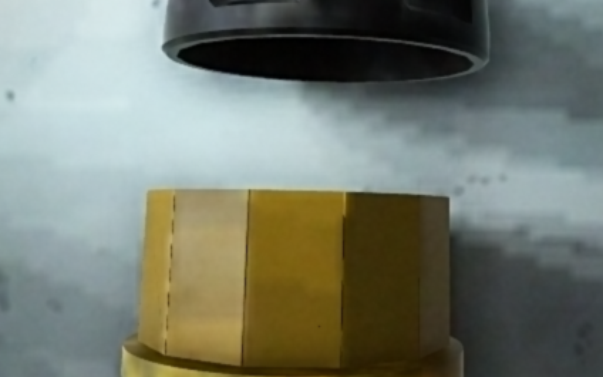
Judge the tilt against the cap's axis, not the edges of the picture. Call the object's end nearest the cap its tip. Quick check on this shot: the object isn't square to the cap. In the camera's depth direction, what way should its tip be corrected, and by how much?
Toward the camera, 3°
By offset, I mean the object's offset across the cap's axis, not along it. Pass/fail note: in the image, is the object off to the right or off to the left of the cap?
Off to the left
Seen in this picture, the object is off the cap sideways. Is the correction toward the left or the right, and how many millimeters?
Toward the right, 3.4 mm
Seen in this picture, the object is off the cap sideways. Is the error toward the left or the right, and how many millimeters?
Toward the left, 3.4 mm
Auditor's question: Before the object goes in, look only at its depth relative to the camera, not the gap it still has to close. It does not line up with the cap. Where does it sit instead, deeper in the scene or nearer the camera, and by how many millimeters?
Nearer the camera, 2.6 mm
